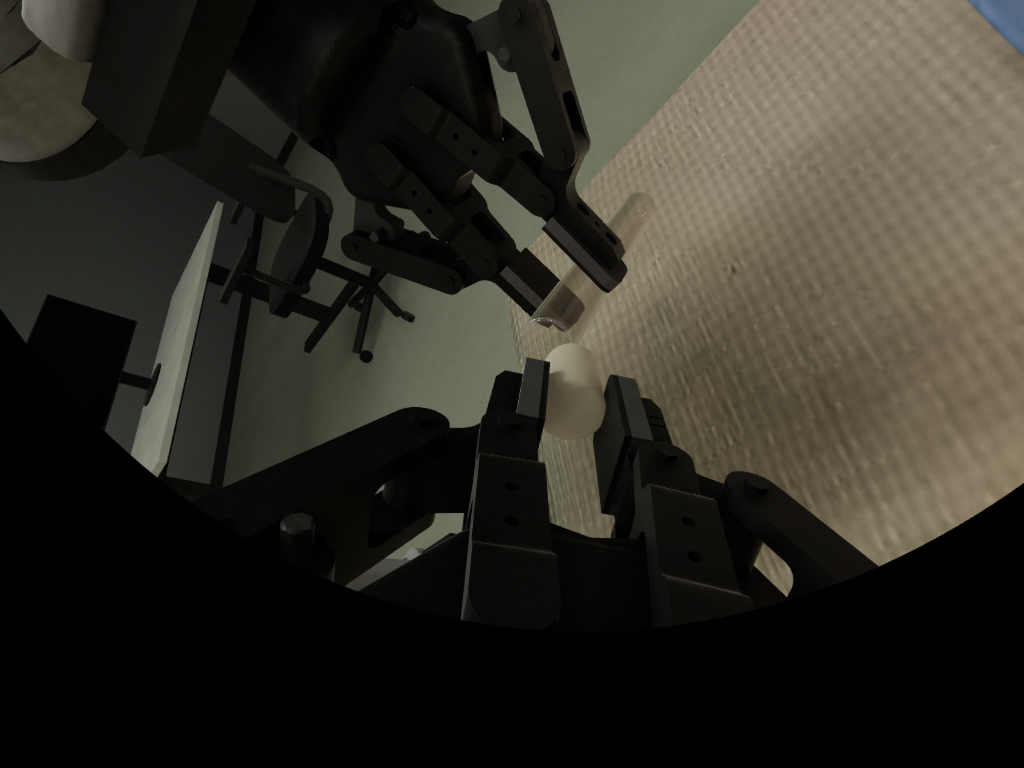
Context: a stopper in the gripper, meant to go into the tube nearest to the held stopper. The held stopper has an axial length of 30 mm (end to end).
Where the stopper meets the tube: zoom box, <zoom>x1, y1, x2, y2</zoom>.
<zoom>450, 250, 700, 500</zoom>
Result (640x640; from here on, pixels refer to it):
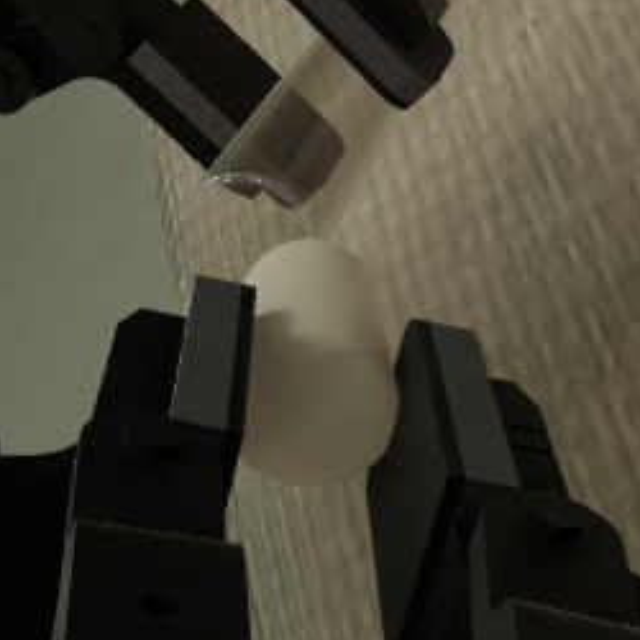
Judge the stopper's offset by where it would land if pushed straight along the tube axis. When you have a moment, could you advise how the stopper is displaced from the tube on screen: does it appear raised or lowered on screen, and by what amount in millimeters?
Raised, 3.8 mm
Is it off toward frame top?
Yes
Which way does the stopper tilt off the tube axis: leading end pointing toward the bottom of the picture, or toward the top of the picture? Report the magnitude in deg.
4 degrees down
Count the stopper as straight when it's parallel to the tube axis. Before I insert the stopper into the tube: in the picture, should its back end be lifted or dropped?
Dropped
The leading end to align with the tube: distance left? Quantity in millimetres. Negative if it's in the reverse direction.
13.9
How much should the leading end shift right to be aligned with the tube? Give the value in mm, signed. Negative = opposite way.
-13.9
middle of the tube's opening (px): (244, 243)
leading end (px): (308, 297)
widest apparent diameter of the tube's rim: 129 px
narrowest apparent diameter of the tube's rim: 111 px
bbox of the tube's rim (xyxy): [183, 183, 306, 300]
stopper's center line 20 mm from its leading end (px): (309, 371)
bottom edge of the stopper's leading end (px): (305, 356)
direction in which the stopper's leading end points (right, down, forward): [0.08, -0.44, 0.89]
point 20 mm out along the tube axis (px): (198, 310)
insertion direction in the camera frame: [0.34, -0.47, 0.81]
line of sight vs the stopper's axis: 25 degrees
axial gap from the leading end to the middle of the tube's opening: 18.8 mm
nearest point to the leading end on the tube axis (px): (201, 305)
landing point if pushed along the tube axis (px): (345, 233)
